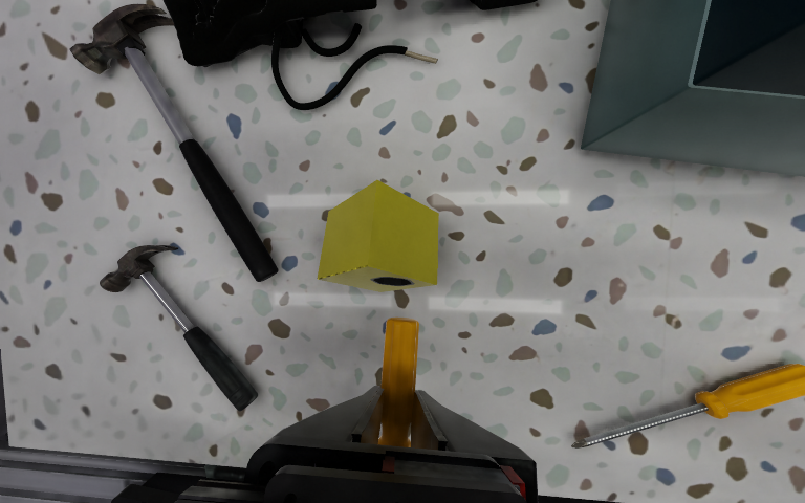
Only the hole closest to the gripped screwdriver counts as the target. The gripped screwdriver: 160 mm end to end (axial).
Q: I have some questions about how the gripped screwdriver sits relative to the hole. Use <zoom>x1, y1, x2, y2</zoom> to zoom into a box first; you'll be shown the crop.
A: <zoom>290, 213, 580, 503</zoom>
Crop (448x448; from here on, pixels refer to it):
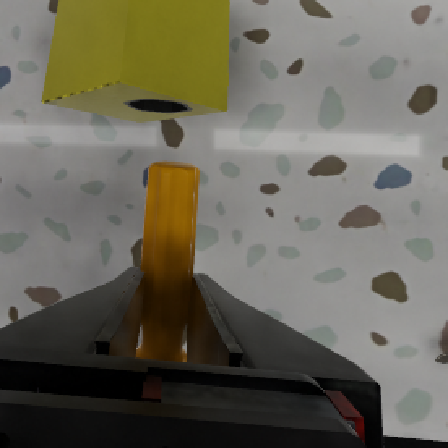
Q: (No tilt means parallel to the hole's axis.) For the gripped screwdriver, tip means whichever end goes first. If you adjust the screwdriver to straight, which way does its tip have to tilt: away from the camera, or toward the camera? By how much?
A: Away from the camera, 11 degrees
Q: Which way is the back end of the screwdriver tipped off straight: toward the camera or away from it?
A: The back end is tipped away from the camera.
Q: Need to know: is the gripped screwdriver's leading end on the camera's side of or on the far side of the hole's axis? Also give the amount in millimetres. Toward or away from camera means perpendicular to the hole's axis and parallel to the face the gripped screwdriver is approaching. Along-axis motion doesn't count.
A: Can't tell exactly from this view: somewhere between 12.0 mm to the camera's side and 1.0 mm to the far side. A closer look or another angle would help.
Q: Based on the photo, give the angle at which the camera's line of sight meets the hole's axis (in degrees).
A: 78 deg
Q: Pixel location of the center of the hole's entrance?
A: (158, 106)
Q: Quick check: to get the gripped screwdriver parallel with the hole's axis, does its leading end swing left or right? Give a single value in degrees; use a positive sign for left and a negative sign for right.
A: 0
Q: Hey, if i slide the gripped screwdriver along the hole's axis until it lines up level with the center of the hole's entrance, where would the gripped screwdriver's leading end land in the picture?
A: (178, 106)
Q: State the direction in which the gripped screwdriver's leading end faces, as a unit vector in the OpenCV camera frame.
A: [0.07, -0.99, 0.14]
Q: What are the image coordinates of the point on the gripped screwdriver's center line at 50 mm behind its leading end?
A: (163, 316)
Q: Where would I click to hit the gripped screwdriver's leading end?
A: (174, 163)
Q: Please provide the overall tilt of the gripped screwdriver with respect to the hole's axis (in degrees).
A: 11 deg
